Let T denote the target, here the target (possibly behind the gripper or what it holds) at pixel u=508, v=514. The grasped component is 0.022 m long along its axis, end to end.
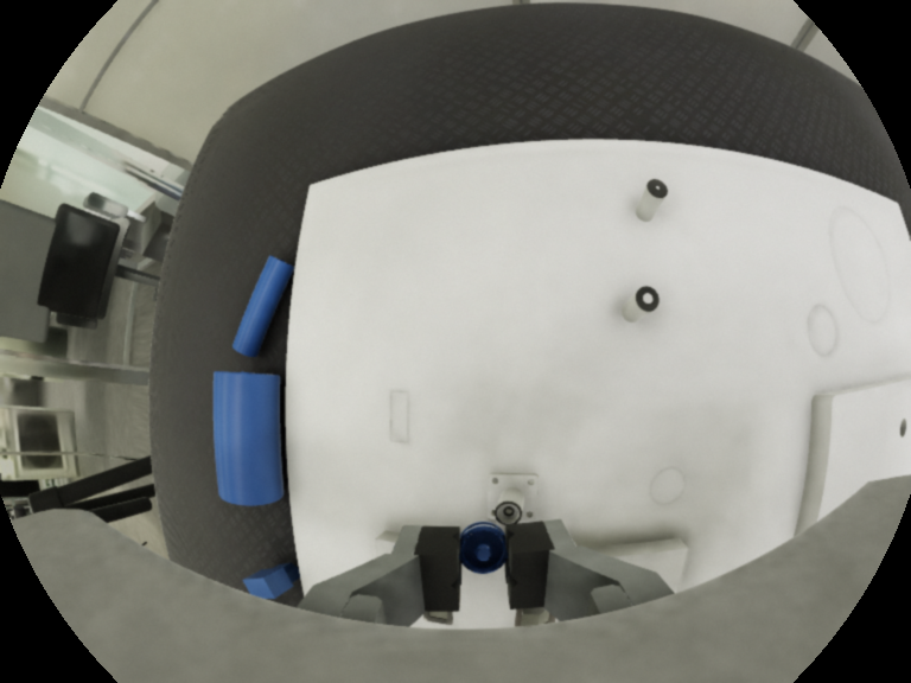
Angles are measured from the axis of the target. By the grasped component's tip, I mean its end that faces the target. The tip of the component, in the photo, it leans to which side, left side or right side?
left
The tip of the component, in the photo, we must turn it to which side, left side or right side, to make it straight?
right
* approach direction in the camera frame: [0.25, 0.12, 0.96]
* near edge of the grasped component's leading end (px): (489, 521)
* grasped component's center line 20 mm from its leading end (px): (483, 552)
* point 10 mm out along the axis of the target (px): (504, 527)
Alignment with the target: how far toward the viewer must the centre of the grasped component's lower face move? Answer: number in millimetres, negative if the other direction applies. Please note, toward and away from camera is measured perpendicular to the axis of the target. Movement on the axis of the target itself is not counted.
10
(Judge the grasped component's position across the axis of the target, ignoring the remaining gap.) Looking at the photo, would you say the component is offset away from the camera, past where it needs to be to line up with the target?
Yes
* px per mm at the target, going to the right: 3.3
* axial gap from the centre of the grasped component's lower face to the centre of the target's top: 5 mm
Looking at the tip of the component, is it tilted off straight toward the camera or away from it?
Away
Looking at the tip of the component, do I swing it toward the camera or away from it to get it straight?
Toward
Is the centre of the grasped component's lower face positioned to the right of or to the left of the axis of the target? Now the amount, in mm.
left, 4 mm
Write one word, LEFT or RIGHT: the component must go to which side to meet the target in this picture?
RIGHT
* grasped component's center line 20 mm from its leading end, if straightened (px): (468, 577)
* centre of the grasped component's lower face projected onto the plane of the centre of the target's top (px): (485, 537)
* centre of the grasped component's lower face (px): (482, 543)
